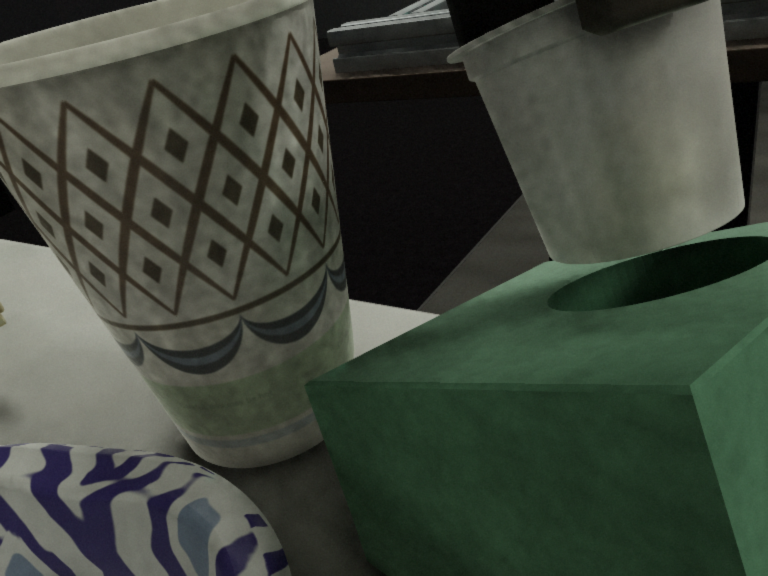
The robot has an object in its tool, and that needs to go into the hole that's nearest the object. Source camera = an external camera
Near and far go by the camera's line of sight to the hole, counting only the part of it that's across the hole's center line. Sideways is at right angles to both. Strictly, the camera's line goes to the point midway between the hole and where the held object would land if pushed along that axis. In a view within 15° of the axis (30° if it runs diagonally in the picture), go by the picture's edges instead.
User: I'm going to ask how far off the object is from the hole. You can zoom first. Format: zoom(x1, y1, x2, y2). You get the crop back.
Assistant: zoom(358, 10, 768, 420)
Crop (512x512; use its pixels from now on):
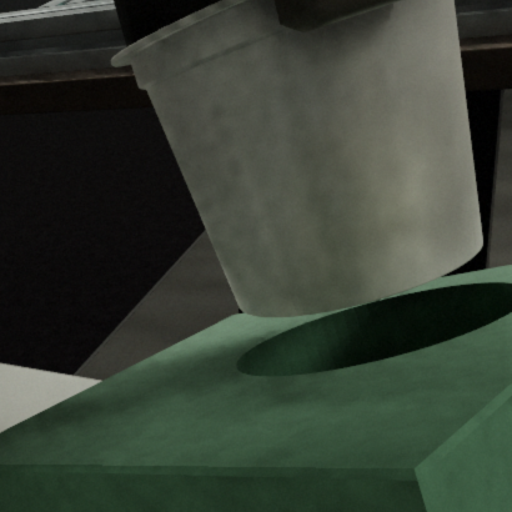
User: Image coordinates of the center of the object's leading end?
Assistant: (353, 273)
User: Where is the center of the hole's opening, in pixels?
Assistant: (372, 327)
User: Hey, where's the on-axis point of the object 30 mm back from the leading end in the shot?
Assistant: (301, 88)
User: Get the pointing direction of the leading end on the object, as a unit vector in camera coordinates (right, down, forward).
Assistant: [0.35, 0.91, 0.21]
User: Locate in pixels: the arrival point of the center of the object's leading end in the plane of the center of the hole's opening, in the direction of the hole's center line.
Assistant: (368, 322)
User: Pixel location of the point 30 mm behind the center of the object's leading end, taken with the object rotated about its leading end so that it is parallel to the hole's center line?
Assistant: (298, 89)
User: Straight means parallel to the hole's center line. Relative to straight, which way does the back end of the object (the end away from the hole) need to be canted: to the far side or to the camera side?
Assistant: Far side
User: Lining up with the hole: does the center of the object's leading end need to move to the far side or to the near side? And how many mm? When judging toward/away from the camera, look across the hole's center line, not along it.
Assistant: near side, 4.3 mm
